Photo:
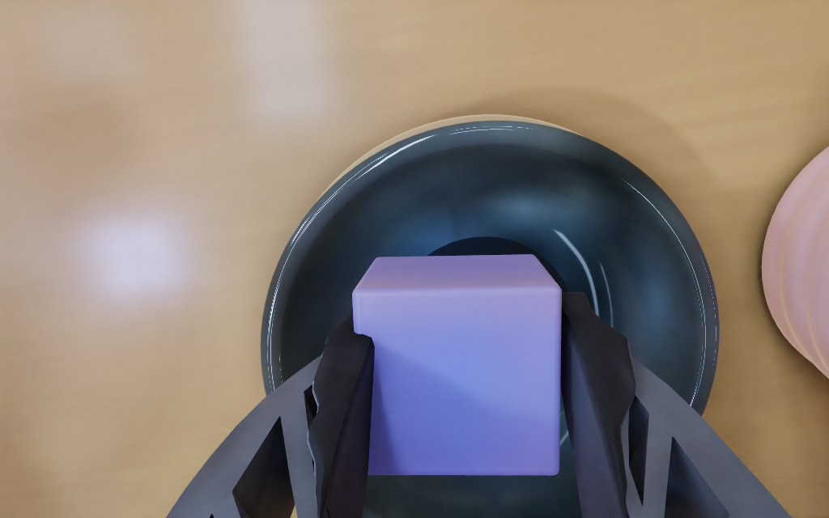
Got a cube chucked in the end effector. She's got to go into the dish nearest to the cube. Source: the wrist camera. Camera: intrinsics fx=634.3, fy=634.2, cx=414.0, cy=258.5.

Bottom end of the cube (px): (455, 330)
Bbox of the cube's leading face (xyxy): [374, 253, 536, 403]
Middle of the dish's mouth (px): (489, 358)
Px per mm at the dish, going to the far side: 4.6
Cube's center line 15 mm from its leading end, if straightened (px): (458, 359)

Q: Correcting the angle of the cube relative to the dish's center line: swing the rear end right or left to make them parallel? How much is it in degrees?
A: Right, 1°
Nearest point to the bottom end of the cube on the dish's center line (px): (493, 375)

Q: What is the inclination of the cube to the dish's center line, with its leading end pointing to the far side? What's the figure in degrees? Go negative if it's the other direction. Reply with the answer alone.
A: 3

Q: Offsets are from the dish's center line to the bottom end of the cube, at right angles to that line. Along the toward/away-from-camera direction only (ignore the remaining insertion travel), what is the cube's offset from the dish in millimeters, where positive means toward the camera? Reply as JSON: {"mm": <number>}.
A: {"mm": 10.1}
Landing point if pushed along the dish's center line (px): (454, 315)
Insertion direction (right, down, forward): [0.04, -0.21, 0.98]
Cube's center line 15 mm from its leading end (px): (456, 355)

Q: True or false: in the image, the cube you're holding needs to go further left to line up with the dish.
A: False

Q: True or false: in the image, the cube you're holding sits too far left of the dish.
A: True

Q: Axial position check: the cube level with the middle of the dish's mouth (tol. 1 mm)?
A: No
